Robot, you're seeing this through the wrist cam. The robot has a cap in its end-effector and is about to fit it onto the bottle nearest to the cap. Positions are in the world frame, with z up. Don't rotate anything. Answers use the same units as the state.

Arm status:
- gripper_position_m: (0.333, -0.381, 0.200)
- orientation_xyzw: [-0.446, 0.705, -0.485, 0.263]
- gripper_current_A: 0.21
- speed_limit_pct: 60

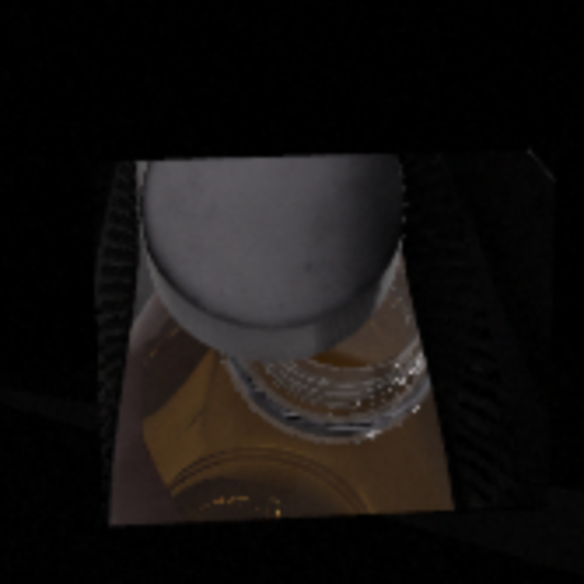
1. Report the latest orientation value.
[-0.446, 0.705, -0.485, 0.263]
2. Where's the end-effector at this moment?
(0.333, -0.381, 0.200)
